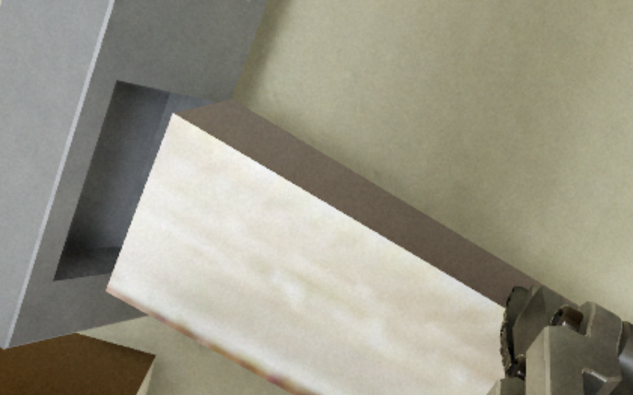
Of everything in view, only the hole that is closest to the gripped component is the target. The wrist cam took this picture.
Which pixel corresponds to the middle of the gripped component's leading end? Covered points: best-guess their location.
(171, 191)
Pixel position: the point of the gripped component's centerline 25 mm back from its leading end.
(262, 244)
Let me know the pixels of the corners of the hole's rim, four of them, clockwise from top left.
(116, 80), (213, 101), (152, 267), (52, 281)
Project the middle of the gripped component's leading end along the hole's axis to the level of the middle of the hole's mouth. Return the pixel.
(139, 173)
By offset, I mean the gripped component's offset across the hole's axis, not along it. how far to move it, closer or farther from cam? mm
farther, 1.7 mm
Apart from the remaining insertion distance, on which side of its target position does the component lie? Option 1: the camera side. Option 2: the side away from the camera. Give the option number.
1
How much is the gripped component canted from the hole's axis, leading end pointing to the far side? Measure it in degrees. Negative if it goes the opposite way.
-14
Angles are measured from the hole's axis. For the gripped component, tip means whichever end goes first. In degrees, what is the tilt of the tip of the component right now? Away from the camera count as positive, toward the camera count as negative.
-14°
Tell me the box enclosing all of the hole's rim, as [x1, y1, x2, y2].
[52, 80, 213, 281]
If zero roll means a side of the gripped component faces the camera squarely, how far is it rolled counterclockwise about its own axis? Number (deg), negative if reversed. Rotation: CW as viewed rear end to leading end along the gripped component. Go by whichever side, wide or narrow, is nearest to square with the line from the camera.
22
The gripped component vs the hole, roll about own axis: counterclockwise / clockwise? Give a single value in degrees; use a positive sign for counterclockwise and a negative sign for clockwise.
6
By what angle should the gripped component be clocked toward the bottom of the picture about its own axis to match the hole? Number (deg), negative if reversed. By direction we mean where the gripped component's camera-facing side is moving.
-6
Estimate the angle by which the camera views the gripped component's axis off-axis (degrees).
74
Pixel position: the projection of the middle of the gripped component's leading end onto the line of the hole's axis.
(168, 204)
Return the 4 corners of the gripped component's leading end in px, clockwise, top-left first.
(173, 113), (232, 98), (169, 251), (105, 291)
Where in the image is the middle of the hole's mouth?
(137, 186)
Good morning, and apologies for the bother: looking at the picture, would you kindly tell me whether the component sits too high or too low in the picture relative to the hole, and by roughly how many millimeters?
Too high, by 3.1 mm
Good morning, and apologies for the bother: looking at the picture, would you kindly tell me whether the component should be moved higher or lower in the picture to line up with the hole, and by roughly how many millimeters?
Lower, by 3.1 mm
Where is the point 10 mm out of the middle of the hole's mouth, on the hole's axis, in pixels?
(169, 206)
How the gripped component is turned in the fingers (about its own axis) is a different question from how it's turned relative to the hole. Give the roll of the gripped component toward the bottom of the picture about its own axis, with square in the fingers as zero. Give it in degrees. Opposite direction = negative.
-1
